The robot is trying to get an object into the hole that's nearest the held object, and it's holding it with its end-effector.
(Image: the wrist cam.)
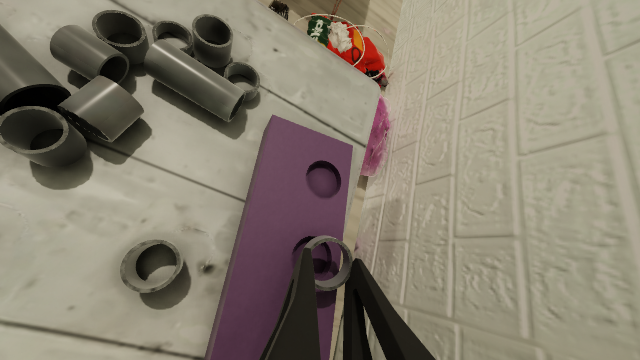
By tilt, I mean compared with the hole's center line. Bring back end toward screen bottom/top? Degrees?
Toward screen top, 10.5°
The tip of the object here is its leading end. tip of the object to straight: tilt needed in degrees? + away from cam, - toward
-10.2°
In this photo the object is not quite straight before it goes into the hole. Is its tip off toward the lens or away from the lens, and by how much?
Away from the lens, 10.2°
